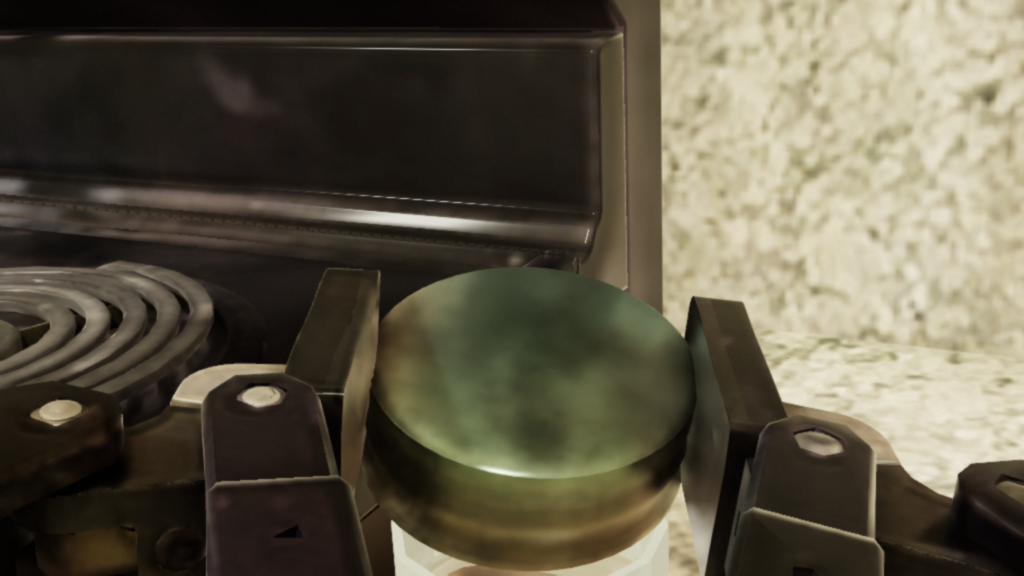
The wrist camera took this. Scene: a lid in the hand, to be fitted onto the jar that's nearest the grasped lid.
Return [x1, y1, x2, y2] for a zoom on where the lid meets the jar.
[330, 86, 820, 576]
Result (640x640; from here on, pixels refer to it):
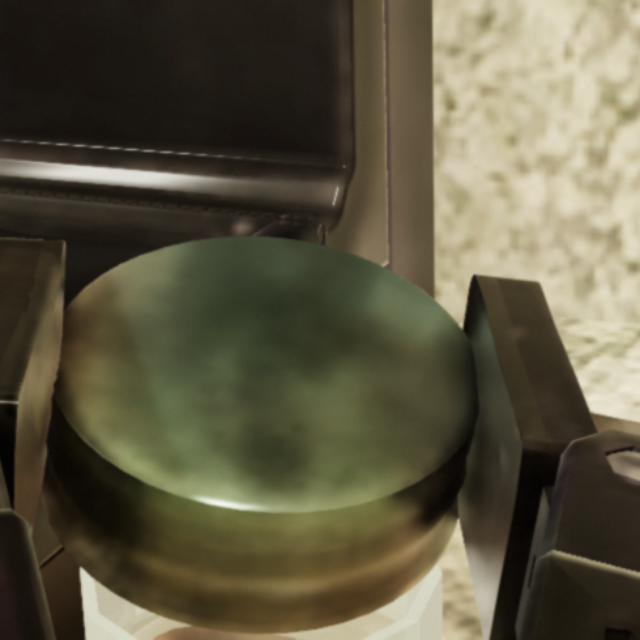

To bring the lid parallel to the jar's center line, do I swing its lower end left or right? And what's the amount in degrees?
right, 7°

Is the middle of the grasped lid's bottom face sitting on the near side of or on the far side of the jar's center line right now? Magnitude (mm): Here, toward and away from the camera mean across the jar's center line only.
0.0 mm

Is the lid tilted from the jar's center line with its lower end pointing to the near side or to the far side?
far side

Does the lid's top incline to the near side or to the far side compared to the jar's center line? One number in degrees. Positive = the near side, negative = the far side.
+17
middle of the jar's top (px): [257, 570]
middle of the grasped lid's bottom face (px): [251, 472]
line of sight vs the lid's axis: 48°
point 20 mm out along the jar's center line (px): [249, 399]
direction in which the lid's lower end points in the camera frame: [-0.07, 0.82, 0.56]
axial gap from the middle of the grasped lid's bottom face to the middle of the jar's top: 11.7 mm
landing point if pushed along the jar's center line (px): [255, 570]
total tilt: 18°
